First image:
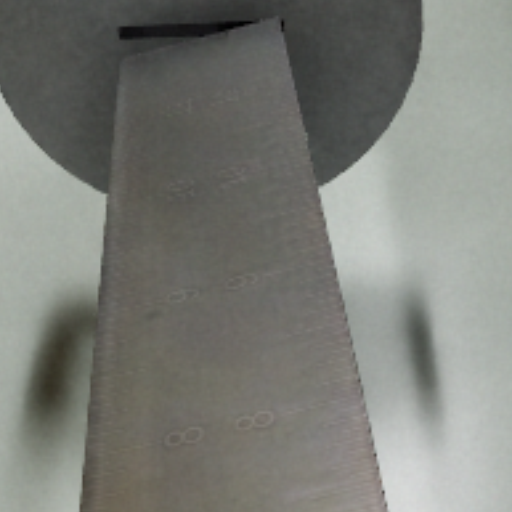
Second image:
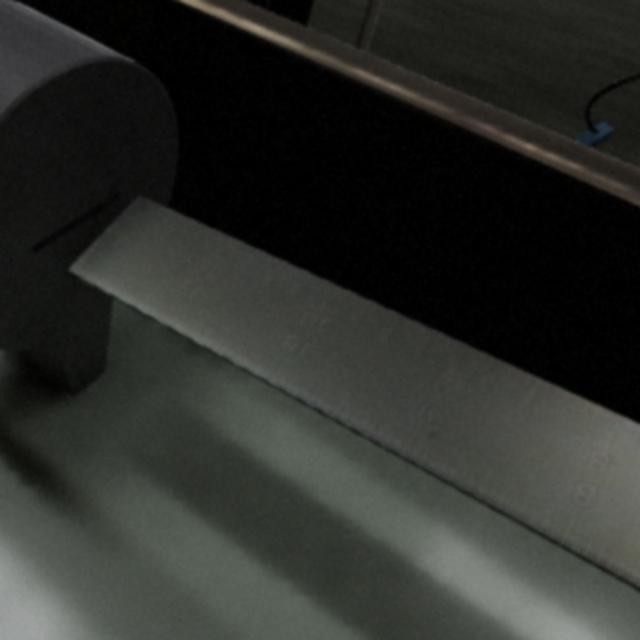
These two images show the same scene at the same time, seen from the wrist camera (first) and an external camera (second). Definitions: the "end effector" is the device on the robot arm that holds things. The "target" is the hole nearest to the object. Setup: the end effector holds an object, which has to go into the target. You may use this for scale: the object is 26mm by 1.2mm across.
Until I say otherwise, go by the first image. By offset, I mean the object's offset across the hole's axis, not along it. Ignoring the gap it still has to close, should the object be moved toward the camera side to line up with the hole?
No
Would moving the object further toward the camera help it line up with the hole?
No
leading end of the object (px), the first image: (199, 40)
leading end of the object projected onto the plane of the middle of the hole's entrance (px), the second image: (77, 214)
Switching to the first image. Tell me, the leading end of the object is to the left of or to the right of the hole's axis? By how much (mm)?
0 mm
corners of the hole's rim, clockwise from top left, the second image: (31, 246), (118, 192), (118, 200), (32, 254)
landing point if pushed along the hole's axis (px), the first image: (202, 18)
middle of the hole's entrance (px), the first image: (200, 29)
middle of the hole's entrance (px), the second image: (77, 222)
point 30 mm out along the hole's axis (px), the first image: (190, 116)
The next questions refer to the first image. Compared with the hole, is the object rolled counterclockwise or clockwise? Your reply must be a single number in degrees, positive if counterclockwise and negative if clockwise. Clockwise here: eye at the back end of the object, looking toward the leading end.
11
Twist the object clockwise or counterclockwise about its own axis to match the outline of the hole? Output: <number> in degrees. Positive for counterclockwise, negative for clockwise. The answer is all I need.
-11
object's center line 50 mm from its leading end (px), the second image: (299, 330)
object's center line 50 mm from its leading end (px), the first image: (208, 181)
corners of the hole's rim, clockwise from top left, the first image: (117, 26), (283, 19), (284, 32), (118, 39)
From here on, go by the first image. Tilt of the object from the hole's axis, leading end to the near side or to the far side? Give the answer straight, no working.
far side
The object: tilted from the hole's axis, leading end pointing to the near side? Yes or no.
no
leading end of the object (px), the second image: (104, 232)
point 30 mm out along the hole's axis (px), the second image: (172, 288)
